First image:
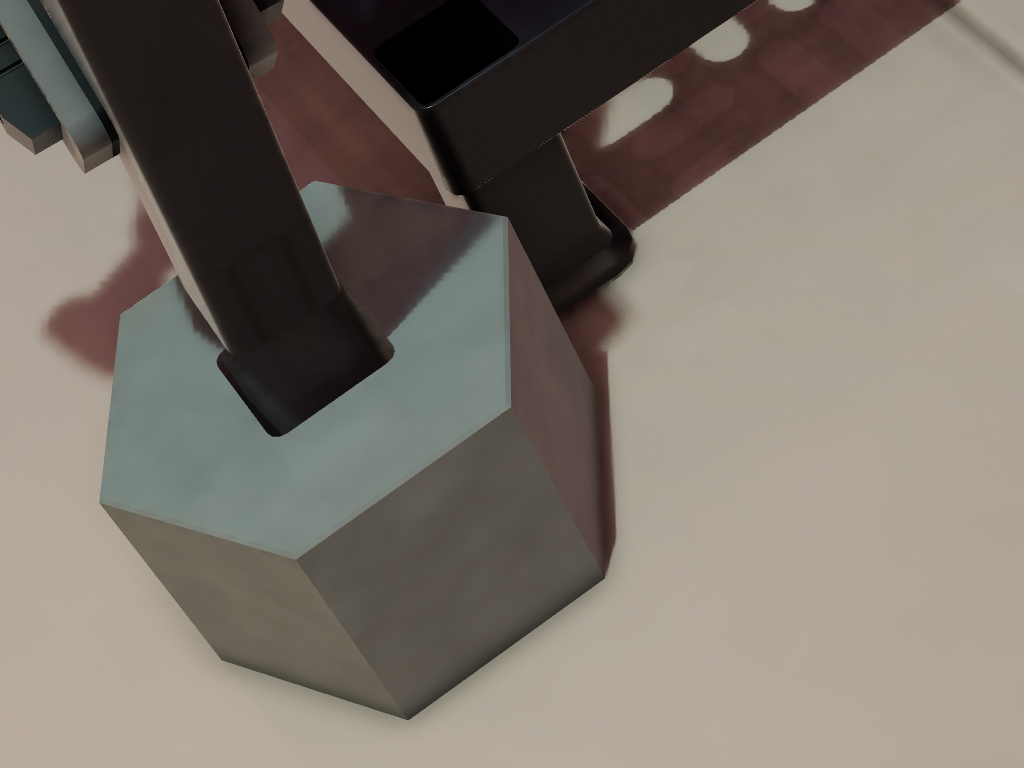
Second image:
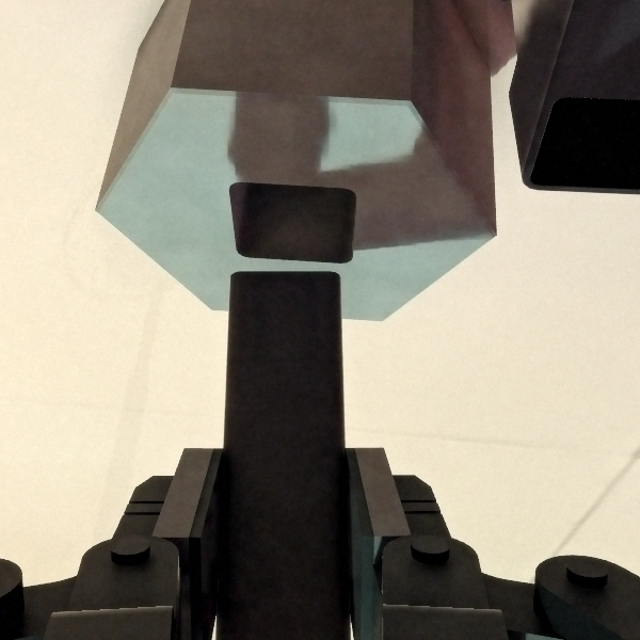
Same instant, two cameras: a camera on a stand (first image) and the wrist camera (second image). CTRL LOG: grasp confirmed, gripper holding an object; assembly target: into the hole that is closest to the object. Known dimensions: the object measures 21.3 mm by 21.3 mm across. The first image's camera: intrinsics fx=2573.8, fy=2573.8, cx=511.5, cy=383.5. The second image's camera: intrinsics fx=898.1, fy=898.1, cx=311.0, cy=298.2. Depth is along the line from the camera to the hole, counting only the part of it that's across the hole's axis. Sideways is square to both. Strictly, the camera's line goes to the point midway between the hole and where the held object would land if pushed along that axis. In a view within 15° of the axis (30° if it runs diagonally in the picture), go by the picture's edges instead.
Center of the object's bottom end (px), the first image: (262, 288)
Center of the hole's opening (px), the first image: (304, 356)
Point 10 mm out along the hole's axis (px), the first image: (281, 319)
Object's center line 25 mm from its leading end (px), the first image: (216, 188)
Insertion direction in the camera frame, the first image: [0.33, 0.61, 0.72]
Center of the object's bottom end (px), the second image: (285, 297)
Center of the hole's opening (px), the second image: (293, 225)
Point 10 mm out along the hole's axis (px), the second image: (289, 263)
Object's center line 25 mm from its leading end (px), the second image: (285, 414)
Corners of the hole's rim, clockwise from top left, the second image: (227, 181), (357, 189), (352, 264), (237, 256)
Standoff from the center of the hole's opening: 18.3 mm
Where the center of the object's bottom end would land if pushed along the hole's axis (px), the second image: (293, 225)
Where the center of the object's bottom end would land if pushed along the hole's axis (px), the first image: (304, 356)

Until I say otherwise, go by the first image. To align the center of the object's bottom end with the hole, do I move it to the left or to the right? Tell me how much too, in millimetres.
0.1 mm left

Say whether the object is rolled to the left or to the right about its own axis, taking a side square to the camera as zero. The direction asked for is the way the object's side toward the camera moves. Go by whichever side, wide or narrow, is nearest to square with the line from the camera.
Right

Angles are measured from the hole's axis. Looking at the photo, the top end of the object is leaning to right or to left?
right

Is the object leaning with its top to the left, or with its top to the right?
Top to the right

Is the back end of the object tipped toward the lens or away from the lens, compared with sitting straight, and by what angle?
Toward the lens, 4°

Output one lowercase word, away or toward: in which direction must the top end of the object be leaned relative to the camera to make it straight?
away

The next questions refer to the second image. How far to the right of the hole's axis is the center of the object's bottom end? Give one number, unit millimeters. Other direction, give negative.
0.1

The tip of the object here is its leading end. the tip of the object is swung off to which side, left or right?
left

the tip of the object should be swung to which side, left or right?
right
